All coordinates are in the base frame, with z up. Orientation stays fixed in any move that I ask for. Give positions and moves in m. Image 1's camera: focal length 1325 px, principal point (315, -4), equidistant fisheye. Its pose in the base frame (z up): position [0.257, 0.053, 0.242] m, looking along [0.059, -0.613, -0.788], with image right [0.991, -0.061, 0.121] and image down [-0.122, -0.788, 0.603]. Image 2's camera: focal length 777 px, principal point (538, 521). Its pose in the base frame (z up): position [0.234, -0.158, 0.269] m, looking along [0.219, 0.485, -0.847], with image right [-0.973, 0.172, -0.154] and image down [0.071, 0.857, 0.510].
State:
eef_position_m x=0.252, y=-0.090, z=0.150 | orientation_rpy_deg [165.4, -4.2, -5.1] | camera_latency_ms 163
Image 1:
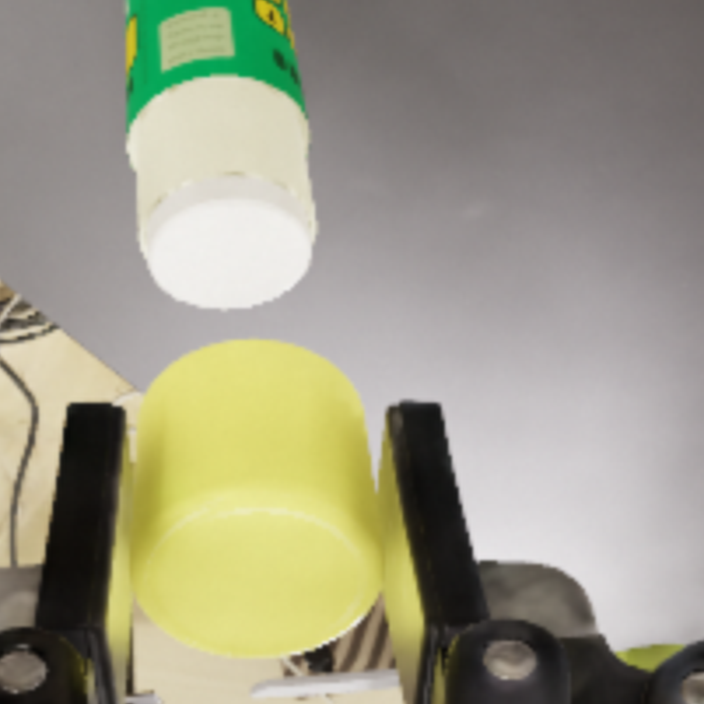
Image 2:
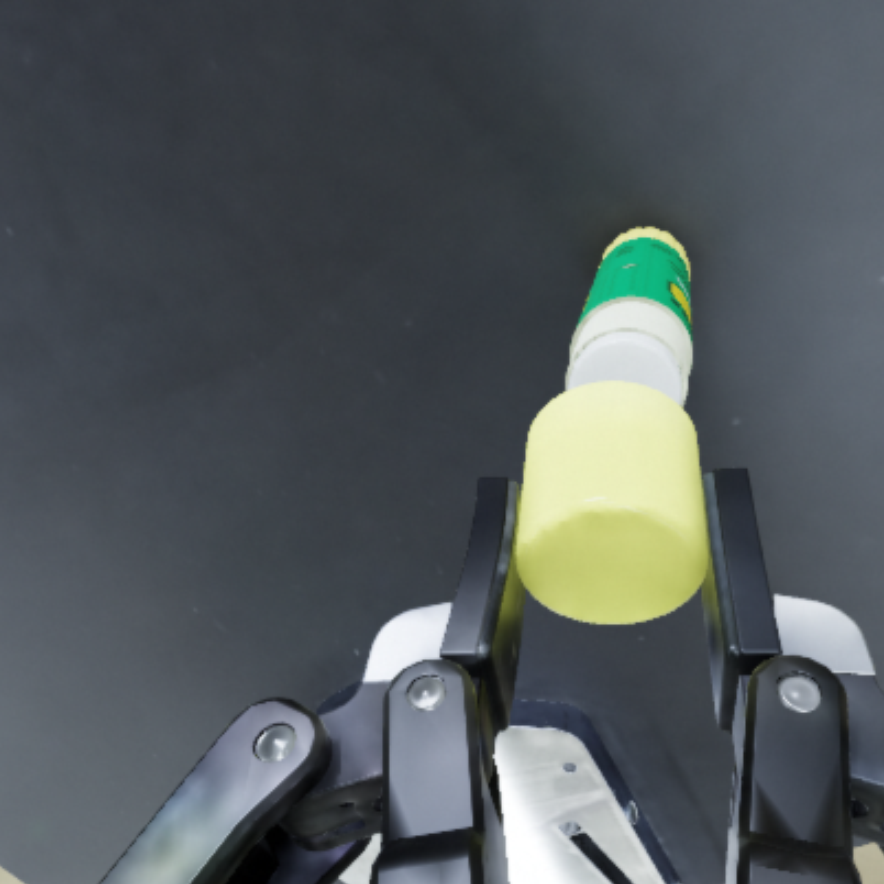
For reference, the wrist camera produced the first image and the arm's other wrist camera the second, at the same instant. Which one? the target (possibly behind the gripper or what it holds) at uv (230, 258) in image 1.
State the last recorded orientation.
[165.4, -4.2, -5.1]

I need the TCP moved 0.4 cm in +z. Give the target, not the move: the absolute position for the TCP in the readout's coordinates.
x=0.252, y=-0.090, z=0.154

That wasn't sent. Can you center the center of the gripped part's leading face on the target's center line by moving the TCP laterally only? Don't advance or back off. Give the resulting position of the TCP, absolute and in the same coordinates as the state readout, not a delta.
x=0.252, y=-0.088, z=0.150
